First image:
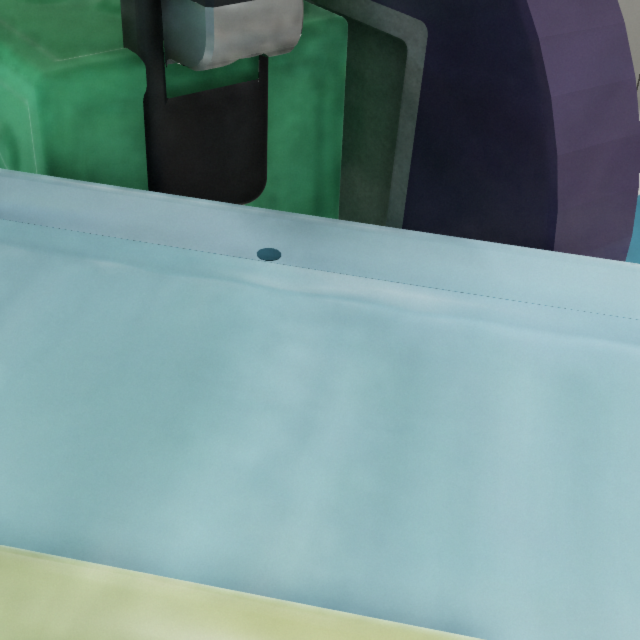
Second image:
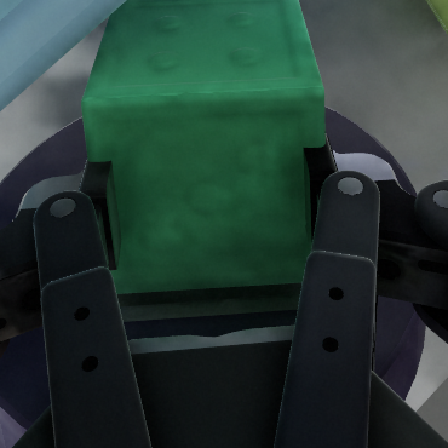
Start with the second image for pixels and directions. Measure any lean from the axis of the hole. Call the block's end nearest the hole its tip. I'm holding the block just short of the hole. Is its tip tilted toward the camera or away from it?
Toward the camera.
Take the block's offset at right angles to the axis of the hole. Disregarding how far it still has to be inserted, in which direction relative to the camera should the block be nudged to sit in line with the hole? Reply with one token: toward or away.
away
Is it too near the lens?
Yes
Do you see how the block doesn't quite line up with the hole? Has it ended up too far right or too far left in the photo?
It's ended up too far right.
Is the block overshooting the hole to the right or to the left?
right
